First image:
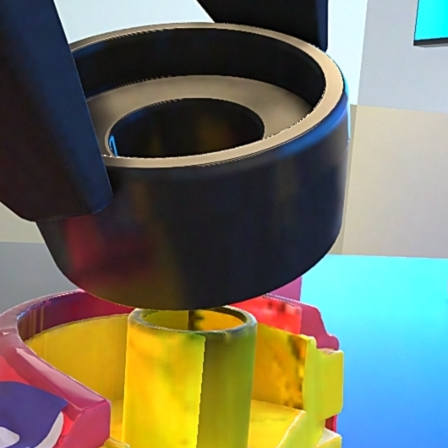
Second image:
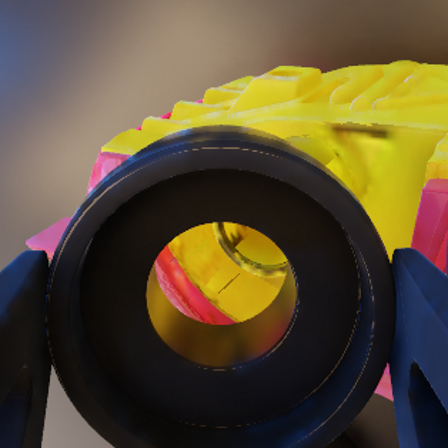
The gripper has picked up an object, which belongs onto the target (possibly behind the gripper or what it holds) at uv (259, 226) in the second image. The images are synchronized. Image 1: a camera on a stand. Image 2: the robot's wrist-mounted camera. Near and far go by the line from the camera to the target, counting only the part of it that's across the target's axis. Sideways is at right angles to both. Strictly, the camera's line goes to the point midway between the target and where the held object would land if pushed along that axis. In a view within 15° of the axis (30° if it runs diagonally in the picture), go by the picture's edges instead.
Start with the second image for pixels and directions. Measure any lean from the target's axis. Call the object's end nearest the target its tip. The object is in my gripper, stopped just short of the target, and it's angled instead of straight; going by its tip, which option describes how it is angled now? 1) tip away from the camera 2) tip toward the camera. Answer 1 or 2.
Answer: 1
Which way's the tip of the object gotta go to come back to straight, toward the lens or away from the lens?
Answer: Toward
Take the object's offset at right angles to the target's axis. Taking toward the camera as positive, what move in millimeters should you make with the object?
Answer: -0.8 mm
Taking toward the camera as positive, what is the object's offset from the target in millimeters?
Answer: 0.8 mm
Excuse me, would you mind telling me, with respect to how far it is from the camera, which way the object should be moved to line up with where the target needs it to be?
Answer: Farther from the camera
